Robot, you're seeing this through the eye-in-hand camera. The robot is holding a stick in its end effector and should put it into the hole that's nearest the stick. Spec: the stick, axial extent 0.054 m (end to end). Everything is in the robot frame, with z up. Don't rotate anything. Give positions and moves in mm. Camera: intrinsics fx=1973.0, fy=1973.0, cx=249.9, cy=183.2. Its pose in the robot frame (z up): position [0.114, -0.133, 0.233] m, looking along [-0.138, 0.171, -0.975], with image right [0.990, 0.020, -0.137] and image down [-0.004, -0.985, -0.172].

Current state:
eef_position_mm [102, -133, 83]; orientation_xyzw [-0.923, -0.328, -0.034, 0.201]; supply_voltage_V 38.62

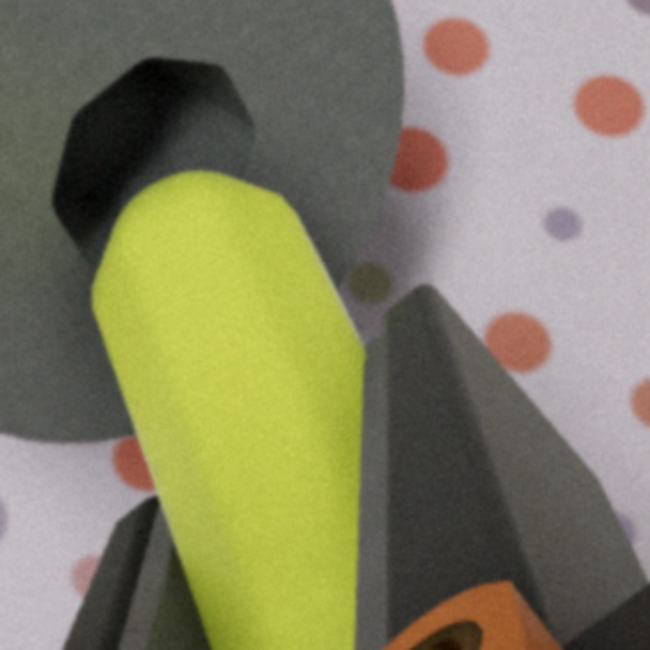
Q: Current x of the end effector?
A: 102 mm

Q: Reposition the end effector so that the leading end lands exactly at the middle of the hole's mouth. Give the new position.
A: [100, -128, 85]
